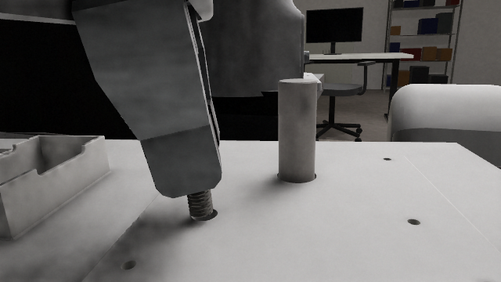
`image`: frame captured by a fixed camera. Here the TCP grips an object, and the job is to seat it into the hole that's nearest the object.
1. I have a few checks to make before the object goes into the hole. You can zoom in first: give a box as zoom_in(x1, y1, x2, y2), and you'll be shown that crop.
zoom_in(150, 170, 250, 270)
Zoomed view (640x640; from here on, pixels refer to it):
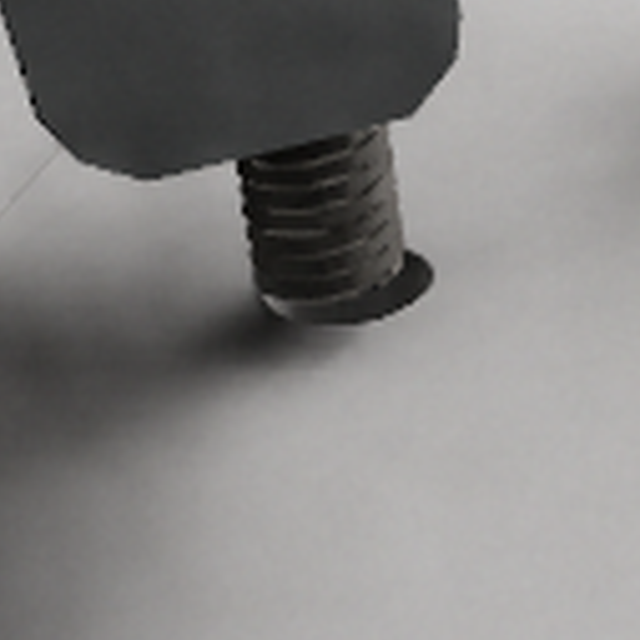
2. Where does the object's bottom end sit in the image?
[330, 269]
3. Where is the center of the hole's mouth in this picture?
[349, 281]
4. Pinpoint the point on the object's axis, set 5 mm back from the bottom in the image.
[318, 185]
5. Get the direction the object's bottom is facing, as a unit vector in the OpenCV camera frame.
[0.08, 0.95, 0.31]
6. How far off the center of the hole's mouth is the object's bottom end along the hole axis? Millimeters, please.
2 mm
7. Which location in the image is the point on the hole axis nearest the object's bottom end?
[346, 249]
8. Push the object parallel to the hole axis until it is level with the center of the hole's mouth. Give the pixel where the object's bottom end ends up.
[333, 301]
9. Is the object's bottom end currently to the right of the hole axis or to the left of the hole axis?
left
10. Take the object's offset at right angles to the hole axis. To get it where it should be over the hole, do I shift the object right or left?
right
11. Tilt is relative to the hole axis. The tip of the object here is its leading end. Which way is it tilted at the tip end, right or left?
right
